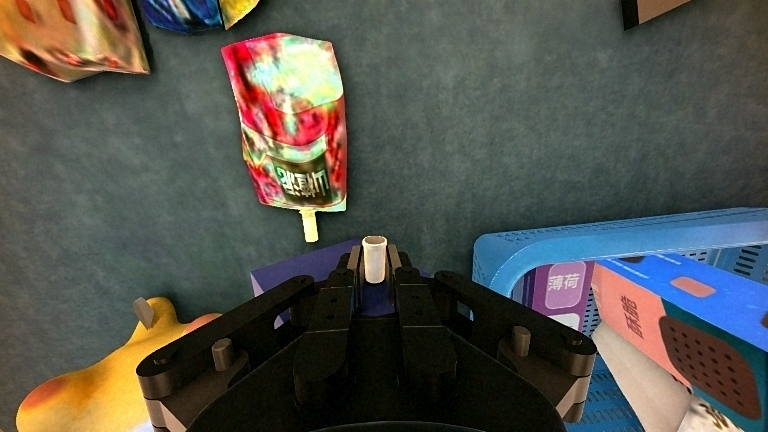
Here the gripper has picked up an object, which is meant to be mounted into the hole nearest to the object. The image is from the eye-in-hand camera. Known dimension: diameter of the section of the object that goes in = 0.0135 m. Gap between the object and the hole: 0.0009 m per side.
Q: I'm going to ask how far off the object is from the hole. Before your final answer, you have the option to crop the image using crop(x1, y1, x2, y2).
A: crop(310, 220, 410, 320)
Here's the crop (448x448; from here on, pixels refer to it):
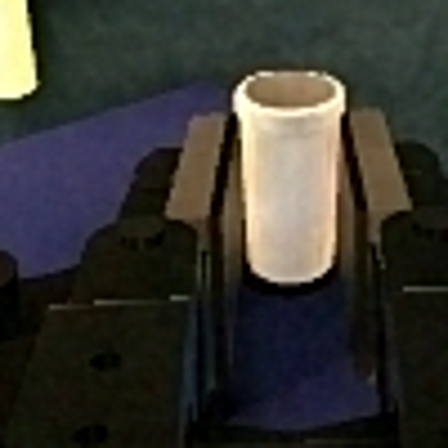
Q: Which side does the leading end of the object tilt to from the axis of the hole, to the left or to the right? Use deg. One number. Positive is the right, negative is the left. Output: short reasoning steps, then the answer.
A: Leading end at x=290, y=260
20 mm back along its center line: x=290, y=138
If it were straight, that would be at x=287, y=137
The difference has a component of 2.4 px to the right
At about 7.06 px/mm, that's 2.4 / 7.06 = 0.3 mm
Its rear end leans asin(0.3 / 20) = 1° that way, so its leading end points to the left
So: -1
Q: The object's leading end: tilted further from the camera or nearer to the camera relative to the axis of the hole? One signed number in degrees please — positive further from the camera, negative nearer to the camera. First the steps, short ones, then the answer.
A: If it were straight, the object would be seen about 58° from end-on
It's seen about 56° from end-on
Its rear end leans 58 - 56 = 2° nearer to the camera, so its leading end points further from the camera
So: 2
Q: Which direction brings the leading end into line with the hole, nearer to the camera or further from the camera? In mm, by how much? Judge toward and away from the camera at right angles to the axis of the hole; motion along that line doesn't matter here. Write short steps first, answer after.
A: Leading end at x=290, y=260, hole at x=287, y=268
Gap along the axis ≈ 4.7 mm
Pushed straight in, it lands at x=291, y=288
Its miss has a component of 19.9 px nearer to the camera
Scale that way ≈ 3.72 px/mm
Offset = 19.9 / 3.72 = 5.3 mm
So: 5.3 mm further
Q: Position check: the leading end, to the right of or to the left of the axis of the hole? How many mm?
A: 0.5 mm right
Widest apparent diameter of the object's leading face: 86 px
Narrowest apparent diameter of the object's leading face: 49 px
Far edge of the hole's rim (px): x=287, y=242
